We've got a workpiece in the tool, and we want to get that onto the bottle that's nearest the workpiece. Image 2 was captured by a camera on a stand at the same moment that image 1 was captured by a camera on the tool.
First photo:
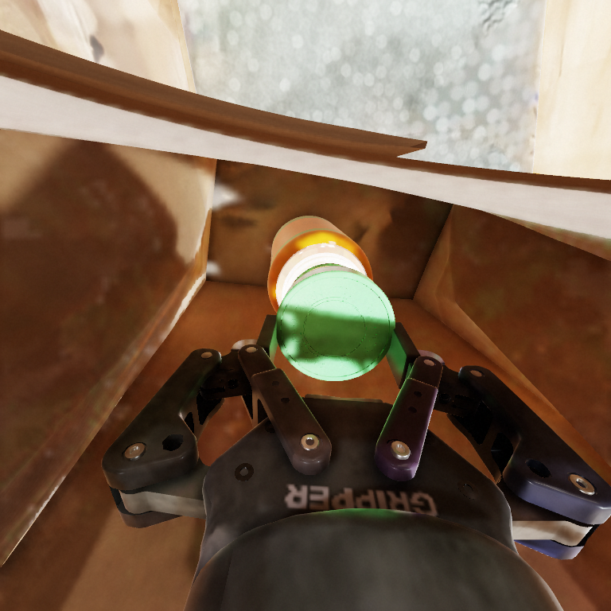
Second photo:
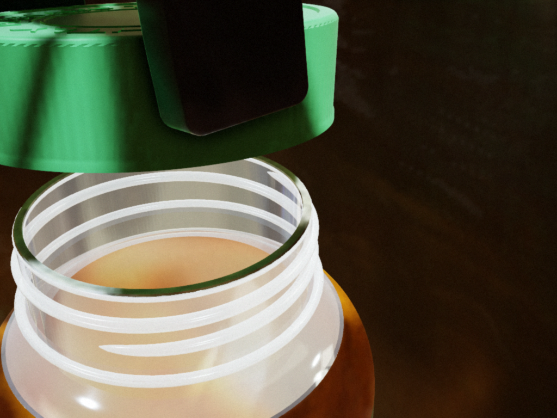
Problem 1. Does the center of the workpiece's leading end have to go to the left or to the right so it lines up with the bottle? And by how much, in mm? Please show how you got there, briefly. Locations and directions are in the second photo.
Leading end at (154, 118), bottle at (166, 203)
Gap along the axis ≈ 19.1 mm
Pushed straight on, it lands at (164, 205)
Its miss has a component of 2.5 px to the left
Scale that way ≈ 4.92 px/mm
Offset = 2.5 / 4.92 = 0.5 mm
Final answer: Right, 0.5 mm
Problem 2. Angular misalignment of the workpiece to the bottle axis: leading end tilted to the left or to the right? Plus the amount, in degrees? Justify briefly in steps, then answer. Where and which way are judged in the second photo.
Leading end at (154, 118)
10 mm back along its center line: (149, 65)
If it were straight, that would be at (148, 67)
The difference has a component of 1.3 px to the right
At about 5.46 px/mm, that's 1.3 / 5.46 = 0.2 mm
Its rear end leans asin(0.2 / 10) = 1° that way, so its leading end points to the left
Final answer: Left, 1°
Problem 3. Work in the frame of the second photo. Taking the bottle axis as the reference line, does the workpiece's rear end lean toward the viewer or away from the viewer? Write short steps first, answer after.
Leading end at (154, 118)
10 mm back along its center line: (149, 65)
If it were straight, that would be at (148, 67)
The difference has a component of 2.4 px away from the viewer
At about 1.62 px/mm, that's 2.4 / 1.62 = 1.5 mm
Its rear end leans asin(1.5 / 10) = 9° that way, so its leading end points toward the viewer
Final answer: Away
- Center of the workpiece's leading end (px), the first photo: (332, 318)
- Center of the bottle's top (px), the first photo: (328, 305)
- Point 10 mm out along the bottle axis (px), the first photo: (330, 311)
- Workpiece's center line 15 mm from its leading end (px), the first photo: (334, 327)
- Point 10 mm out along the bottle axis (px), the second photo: (161, 159)
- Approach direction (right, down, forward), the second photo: [0.02, 0.87, 0.49]
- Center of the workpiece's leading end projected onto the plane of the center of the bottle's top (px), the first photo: (328, 306)
